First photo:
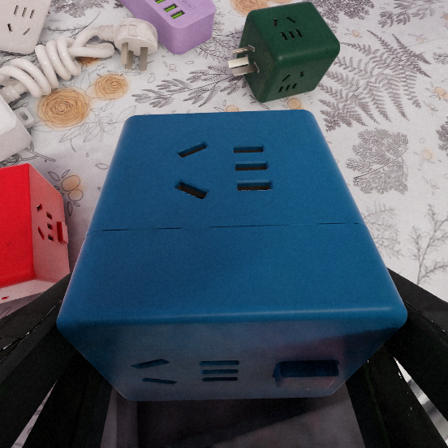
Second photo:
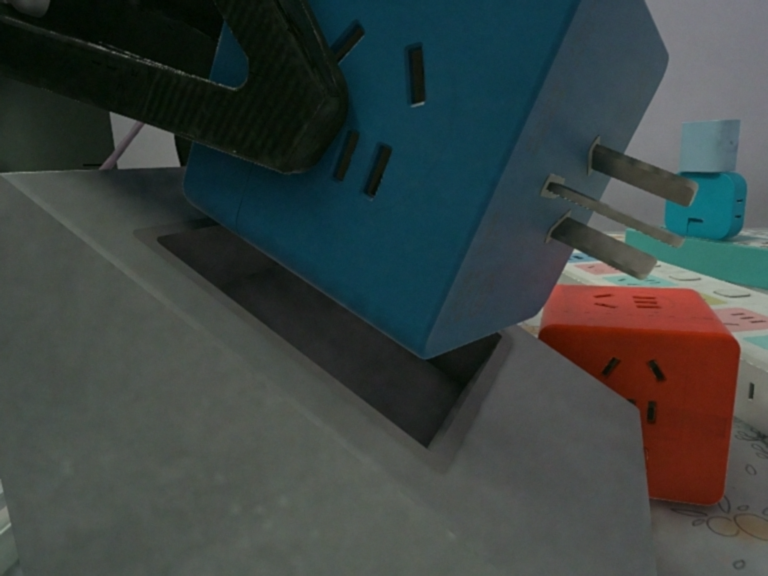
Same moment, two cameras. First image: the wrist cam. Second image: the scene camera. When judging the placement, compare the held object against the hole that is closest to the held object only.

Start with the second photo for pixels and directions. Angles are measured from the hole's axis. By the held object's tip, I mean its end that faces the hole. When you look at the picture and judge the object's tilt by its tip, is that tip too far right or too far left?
The tip is too far right.
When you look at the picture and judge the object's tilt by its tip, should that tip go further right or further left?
The tip should go further left.
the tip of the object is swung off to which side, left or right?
right
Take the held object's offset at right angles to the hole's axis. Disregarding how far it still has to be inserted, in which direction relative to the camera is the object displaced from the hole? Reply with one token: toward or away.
toward
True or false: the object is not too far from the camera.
True
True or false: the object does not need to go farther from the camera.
False
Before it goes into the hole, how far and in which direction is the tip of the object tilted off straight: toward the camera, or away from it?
4° toward the camera
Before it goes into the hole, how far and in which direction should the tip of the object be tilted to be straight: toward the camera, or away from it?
4° away from the camera
